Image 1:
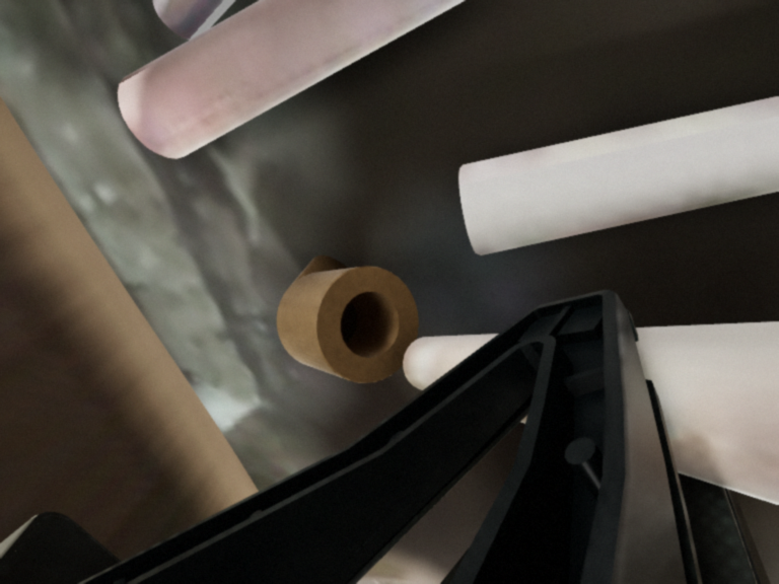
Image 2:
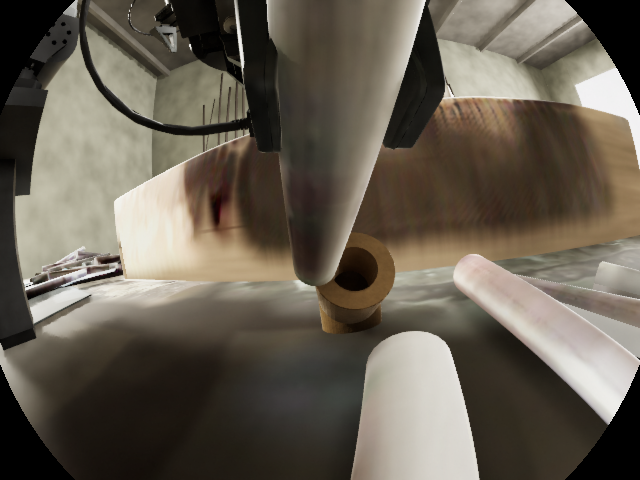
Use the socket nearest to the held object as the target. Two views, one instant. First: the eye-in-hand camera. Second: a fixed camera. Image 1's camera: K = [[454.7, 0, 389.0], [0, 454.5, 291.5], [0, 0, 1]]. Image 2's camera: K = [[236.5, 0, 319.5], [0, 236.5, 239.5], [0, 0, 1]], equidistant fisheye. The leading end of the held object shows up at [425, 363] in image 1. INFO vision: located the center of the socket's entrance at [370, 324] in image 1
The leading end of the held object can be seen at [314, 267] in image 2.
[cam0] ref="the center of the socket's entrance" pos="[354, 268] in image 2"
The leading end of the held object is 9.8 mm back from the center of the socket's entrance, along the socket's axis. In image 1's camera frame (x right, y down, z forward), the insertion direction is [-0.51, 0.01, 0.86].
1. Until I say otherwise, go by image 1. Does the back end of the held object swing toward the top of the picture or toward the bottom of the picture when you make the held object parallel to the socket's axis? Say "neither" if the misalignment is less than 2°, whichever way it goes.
Down
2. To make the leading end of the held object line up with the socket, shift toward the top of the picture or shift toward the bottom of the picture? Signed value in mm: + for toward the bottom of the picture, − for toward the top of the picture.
-7.3
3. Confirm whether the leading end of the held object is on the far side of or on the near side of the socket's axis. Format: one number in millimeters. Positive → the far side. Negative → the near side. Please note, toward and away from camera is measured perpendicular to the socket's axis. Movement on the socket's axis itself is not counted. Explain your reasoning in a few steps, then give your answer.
Image 1: leading end at [425, 363], socket at [370, 324]
Image 2: leading end at [314, 267], socket at [354, 268]
Let g be the gap along the axis, d the offset away from image 1's camera, and s the offset downward in image 1
s ≈ 7.3 mm
In image 1 it looks 14.6 mm out along the axis: 0.48 g + 0.88 d - 0.06 s = 14.6
In image 2 it looks -2.4 mm out along the axis: 0.38 g - 0.81 d + 0.45 s = -2.4
Solving: g = 9.9 mm, d = 11.7 mm
Answer: 11.7
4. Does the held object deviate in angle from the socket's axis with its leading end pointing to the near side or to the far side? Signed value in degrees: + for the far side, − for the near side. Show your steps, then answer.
Leading end at [425, 363]
50 mm back along its center line: [585, 384]
If it were straight, that would be at [611, 403]
The difference has a component of 25.5 px to the near side
At about 4.08 px/mm, that's 25.5 / 4.08 = 6.2 mm
Its back end leans asin(6.2 / 50) = 7° that way, so its leading end points to the far side
Answer: 7
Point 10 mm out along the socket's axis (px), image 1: [390, 326]
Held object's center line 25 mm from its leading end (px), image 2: [320, 219]
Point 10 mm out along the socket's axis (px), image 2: [357, 256]
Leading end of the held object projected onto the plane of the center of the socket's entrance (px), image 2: [316, 278]
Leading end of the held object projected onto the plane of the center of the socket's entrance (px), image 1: [404, 358]
